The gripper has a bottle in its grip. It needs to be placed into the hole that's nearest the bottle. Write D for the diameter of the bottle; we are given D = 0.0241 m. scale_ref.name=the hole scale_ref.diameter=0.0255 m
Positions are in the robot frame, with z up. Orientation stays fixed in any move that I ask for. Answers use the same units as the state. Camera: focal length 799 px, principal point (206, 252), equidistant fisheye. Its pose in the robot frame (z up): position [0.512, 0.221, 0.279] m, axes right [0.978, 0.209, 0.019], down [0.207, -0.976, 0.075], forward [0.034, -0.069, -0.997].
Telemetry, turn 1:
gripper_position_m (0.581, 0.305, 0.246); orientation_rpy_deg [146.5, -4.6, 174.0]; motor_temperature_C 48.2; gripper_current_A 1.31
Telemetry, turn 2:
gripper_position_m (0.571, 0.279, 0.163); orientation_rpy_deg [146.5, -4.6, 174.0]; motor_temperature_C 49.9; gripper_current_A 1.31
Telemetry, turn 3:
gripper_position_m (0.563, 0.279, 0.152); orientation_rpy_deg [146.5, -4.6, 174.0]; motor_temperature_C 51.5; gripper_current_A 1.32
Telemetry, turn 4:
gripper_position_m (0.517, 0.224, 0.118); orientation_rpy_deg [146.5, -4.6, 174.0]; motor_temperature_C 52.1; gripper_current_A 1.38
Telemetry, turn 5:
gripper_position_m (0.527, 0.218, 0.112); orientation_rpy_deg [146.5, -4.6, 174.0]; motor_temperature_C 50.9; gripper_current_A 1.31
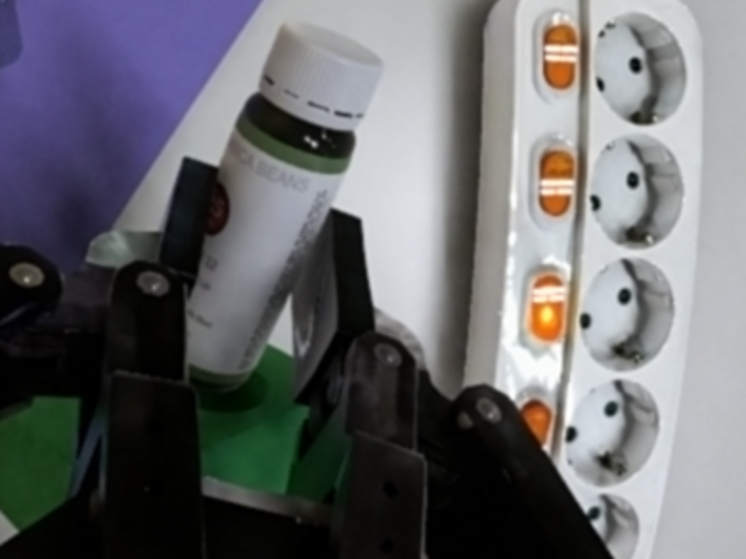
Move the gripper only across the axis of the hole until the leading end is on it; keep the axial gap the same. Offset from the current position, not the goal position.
(0.005, 0.003, -0.009)
